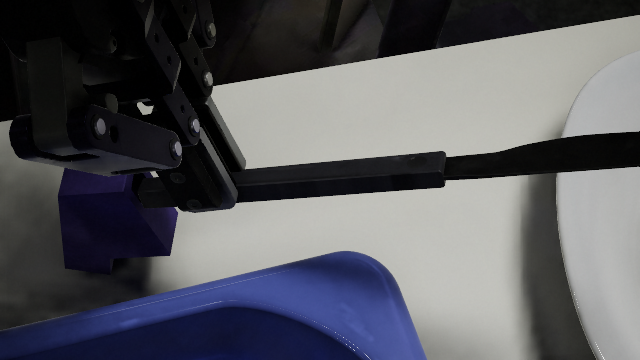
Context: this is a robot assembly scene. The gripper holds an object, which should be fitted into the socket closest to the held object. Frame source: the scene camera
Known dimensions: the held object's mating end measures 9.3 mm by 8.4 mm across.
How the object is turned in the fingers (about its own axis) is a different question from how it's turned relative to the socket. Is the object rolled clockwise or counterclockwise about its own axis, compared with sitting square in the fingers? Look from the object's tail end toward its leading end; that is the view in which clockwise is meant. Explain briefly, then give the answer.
Across its leading end, its midline runs from (139, 184) to (146, 202)
Square in the fingers, that would run from (139, 185) to (147, 200)
So it's rolled about 10° clockwise
Answer: clockwise
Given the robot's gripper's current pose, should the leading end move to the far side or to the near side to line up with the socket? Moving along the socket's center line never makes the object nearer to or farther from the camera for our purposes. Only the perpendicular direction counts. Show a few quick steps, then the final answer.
Leading end at (143, 193), socket at (138, 183)
Gap along the axis ≈ 3.0 mm
Pushed straight in, it lands at (135, 193)
Its miss has a component of 4.0 px to the near side
Scale that way ≈ 1.13 px/mm
Offset = 4.0 / 1.13 = 3.5 mm
Answer: far side
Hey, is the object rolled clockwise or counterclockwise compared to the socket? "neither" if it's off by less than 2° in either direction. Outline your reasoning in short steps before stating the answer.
Across its leading end, its midline runs from (139, 184) to (146, 202)
Matched to the socket, that would run from (138, 187) to (147, 199)
So it's rolled about 20° clockwise
Answer: clockwise
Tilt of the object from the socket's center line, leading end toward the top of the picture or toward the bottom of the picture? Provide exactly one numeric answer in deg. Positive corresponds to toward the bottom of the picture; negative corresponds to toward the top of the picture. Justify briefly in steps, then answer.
Leading end at (143, 193)
50 mm back along its center line: (272, 182)
If it were straight, that would be at (272, 184)
The difference has a component of 2.1 px toward the top of the picture
At about 2.82 px/mm, that's 2.1 / 2.82 = 0.7 mm
Its tail end leans asin(0.7 / 50) = 1° that way, so its leading end points toward the bottom of the picture
Answer: 1
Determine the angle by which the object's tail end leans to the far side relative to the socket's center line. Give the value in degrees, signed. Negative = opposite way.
0
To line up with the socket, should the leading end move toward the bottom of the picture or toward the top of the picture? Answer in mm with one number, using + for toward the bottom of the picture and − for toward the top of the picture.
-3.7
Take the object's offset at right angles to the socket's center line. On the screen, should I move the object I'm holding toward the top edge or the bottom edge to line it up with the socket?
top
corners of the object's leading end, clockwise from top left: (142, 177), (150, 195), (143, 209), (136, 191)
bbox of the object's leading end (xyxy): [136, 177, 150, 209]
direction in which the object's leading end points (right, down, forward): [-0.96, 0.08, 0.28]
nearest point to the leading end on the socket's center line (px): (146, 183)
